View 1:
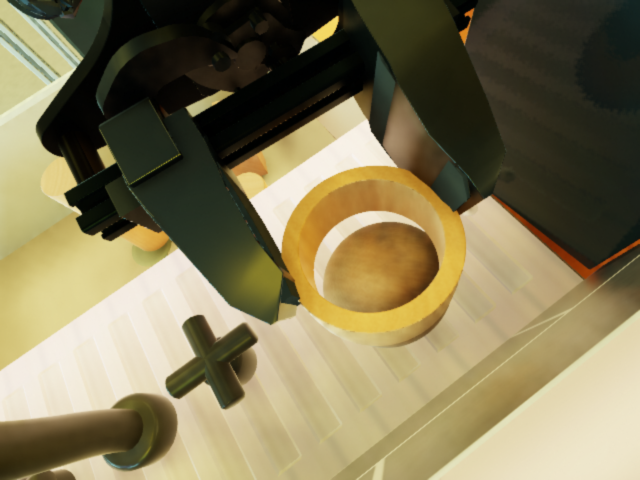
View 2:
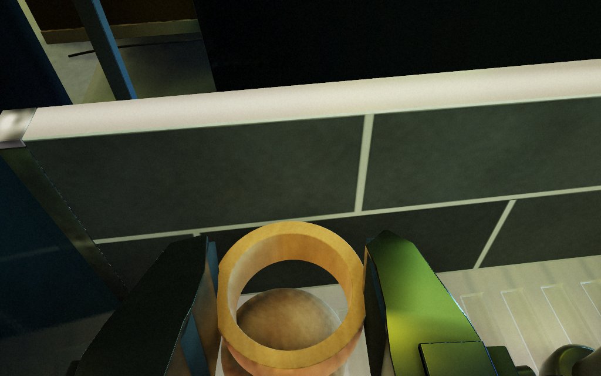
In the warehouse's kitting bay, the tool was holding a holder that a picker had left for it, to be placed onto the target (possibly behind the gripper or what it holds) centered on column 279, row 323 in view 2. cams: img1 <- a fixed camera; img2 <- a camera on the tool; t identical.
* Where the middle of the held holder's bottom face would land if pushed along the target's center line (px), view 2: (293, 321)
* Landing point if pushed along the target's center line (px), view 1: (375, 274)
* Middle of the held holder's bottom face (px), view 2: (292, 309)
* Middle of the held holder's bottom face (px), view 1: (374, 265)
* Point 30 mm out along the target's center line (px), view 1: (384, 218)
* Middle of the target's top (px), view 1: (386, 264)

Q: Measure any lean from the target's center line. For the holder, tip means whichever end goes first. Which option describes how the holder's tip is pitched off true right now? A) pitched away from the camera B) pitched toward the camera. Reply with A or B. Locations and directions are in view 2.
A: A

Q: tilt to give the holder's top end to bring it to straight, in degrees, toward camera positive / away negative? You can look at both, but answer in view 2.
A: -3°
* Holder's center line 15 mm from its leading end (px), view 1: (368, 241)
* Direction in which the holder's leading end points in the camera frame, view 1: [0.21, 0.42, 0.88]
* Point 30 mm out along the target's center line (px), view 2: (271, 272)
